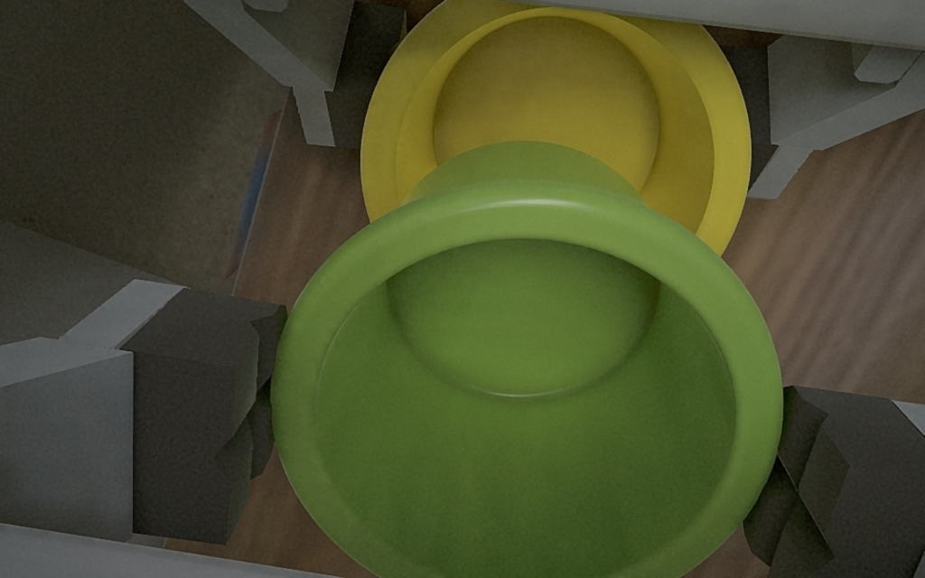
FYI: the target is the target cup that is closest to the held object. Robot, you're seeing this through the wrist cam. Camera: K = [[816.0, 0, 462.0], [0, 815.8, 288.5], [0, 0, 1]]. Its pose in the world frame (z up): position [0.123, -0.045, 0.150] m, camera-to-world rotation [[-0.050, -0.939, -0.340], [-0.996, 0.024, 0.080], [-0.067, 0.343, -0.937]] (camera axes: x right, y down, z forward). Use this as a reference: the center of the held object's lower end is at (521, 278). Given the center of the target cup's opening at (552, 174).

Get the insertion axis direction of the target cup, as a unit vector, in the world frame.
[0.00, 0.00, -1.00]

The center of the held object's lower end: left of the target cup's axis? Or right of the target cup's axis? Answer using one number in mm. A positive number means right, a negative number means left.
-5.3

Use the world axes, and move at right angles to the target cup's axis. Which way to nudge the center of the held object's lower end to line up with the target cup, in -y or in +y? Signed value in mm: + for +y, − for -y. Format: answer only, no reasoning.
-4.7

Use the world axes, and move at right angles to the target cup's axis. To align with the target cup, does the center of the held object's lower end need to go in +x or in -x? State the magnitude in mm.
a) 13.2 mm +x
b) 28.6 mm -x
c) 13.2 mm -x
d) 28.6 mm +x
a

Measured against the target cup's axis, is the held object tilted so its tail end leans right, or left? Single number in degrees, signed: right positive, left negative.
-1

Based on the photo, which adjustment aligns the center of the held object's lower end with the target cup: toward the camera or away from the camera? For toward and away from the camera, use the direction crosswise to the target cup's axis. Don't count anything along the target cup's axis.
Toward

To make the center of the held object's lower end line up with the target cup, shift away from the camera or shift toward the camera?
Toward

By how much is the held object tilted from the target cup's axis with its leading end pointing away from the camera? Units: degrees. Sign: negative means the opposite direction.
-5

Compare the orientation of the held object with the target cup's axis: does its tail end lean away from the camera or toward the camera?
Away

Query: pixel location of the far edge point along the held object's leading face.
(531, 398)

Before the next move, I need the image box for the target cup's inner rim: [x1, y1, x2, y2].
[394, 8, 714, 321]

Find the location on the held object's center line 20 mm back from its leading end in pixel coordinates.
(521, 349)

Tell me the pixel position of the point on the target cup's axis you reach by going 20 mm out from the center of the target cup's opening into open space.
(559, 211)

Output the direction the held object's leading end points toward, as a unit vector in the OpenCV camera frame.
[0.07, -0.43, 0.90]

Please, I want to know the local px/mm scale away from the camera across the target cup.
7.0

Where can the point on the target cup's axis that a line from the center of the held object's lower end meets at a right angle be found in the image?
(554, 184)

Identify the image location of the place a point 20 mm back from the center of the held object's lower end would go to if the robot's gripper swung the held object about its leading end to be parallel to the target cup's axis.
(521, 335)

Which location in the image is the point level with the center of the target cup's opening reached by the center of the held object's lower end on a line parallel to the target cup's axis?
(521, 265)
